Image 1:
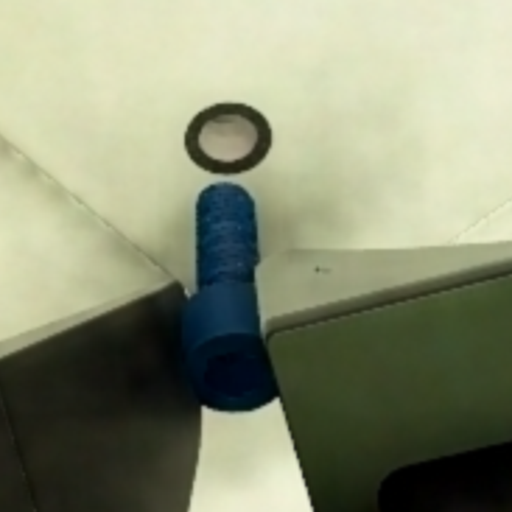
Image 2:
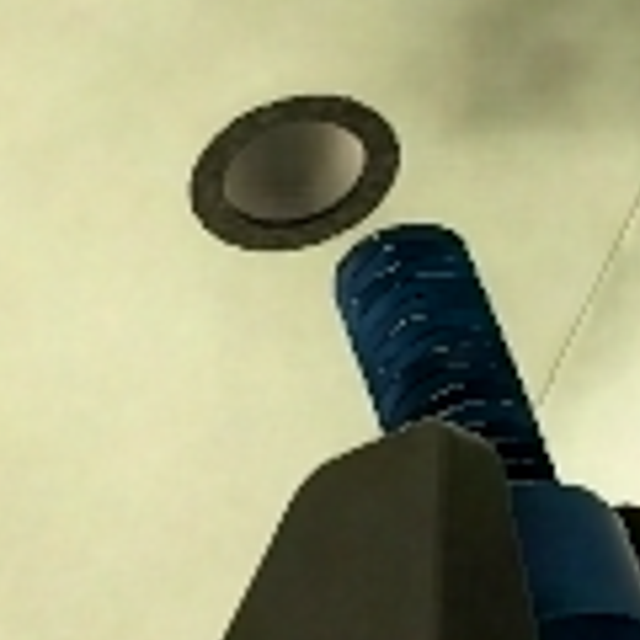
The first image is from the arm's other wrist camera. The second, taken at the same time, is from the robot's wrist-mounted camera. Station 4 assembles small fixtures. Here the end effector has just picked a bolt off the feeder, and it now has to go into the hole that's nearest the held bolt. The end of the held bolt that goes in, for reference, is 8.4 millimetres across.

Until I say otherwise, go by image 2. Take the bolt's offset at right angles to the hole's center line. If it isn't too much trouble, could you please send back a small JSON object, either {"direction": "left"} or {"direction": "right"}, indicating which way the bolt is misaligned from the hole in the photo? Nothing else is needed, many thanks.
{"direction": "right"}
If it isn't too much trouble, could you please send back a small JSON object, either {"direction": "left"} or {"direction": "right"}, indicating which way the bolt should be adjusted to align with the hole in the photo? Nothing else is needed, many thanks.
{"direction": "left"}
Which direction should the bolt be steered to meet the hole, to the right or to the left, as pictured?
It should be steered to the left.
